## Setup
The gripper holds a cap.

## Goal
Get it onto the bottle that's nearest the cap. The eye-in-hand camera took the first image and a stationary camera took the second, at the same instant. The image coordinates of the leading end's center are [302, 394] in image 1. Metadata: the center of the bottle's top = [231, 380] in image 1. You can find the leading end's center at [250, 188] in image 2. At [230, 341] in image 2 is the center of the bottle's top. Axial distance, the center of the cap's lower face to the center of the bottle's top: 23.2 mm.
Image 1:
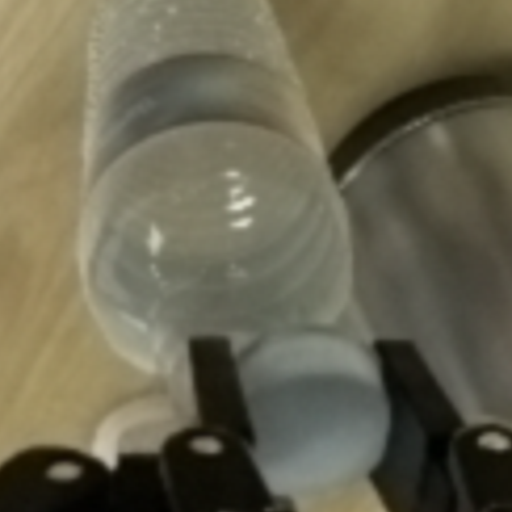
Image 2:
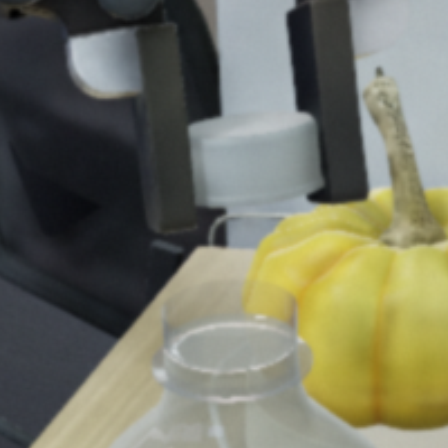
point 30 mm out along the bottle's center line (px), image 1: [246, 495]
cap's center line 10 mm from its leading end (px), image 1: [311, 431]
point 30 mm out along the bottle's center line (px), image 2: [222, 191]
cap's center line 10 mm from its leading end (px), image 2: [246, 136]
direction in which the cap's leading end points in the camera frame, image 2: [0.13, 0.92, 0.37]
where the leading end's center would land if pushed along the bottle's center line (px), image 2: [255, 296]
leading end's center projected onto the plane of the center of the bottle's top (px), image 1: [285, 309]
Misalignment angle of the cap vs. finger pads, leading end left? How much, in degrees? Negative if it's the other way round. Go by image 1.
0.0
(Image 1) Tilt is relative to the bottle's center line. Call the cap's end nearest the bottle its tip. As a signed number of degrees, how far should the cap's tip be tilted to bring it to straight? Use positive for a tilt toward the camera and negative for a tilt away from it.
+7.4°
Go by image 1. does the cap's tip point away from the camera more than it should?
yes
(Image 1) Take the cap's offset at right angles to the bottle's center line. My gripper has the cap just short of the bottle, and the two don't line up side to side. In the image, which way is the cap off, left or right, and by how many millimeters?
Right, 12.5 mm
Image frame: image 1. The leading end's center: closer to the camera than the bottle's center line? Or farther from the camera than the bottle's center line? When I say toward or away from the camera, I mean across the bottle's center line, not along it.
closer
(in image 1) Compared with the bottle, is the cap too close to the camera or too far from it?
Too close
